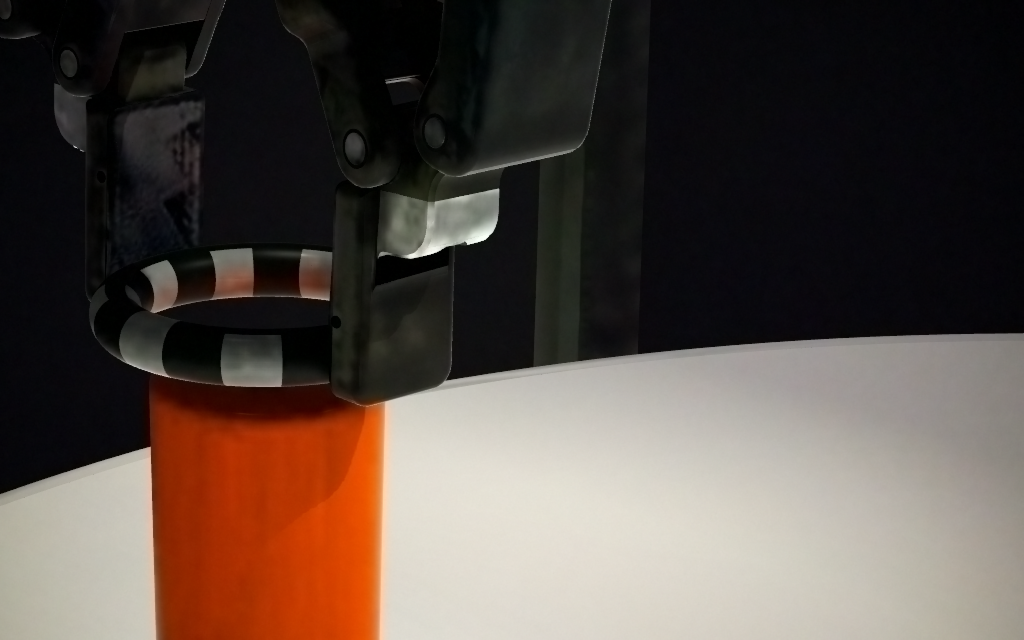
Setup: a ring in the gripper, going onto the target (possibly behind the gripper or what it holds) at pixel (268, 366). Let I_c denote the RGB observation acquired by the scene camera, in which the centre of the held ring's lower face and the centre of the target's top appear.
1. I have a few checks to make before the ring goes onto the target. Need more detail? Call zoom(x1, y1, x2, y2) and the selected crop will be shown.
zoom(0, 50, 590, 640)
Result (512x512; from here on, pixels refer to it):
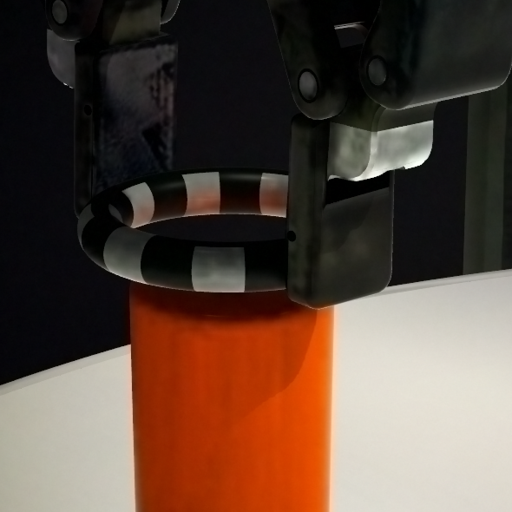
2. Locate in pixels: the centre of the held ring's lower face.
[231, 251]
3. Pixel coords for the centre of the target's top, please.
[232, 274]
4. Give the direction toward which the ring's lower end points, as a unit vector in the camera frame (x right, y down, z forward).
[-0.02, 0.96, 0.29]
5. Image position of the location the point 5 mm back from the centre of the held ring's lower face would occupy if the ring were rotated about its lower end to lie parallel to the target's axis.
[231, 227]
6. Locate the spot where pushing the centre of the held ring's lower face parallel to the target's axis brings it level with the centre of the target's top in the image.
[231, 275]
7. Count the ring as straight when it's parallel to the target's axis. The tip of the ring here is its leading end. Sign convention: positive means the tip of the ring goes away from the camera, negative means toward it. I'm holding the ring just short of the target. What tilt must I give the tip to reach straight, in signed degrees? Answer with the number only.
3.9
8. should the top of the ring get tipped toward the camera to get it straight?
yes
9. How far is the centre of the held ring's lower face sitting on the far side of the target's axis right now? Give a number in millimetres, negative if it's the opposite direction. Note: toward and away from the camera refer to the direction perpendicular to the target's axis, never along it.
-0.7
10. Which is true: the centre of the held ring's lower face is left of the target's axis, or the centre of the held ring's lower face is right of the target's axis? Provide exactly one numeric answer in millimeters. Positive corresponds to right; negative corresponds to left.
-0.2
